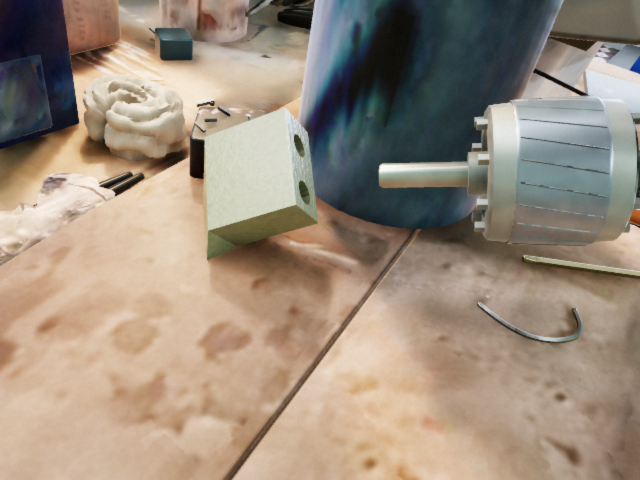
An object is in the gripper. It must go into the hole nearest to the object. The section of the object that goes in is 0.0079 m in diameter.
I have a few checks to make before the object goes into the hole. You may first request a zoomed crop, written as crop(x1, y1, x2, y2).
crop(260, 60, 500, 300)
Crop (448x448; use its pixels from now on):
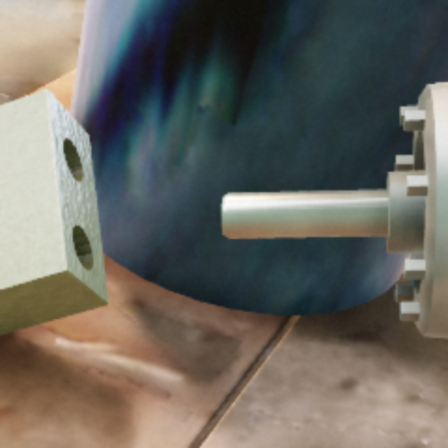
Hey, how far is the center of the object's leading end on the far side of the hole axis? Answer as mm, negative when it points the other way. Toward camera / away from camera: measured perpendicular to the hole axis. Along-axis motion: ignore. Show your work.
Leading end at (223, 216), hole at (83, 247)
Gap along the axis ≈ 28.4 mm
Pushed straight in, it lands at (79, 259)
Its miss has a component of 6.9 px towards the camera
Scale that way ≈ 1.83 px/mm
Offset = 6.9 / 1.83 = 3.8 mm
Answer: -3.8
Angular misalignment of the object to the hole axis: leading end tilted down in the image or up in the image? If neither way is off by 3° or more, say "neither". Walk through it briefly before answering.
Leading end at (223, 216)
30 mm back along its center line: (399, 212)
If it were straight, that would be at (394, 165)
The difference has a component of 47.9 px down in the image
At about 5.95 px/mm, that's 47.9 / 5.95 = 8.1 mm
Its back end leans asin(8.1 / 30) = 16° that way, so its leading end points up in the image
Answer: up
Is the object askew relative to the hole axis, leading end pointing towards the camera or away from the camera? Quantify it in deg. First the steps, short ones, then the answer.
If it were straight, the object would be seen about 78° from end-on
It's seen about 84° from end-on
Its back end leans 84 - 78 = 6° away from the camera, so its leading end points towards the camera
Answer: towards, 6°
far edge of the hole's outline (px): (90, 245)
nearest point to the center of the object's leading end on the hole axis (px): (224, 204)
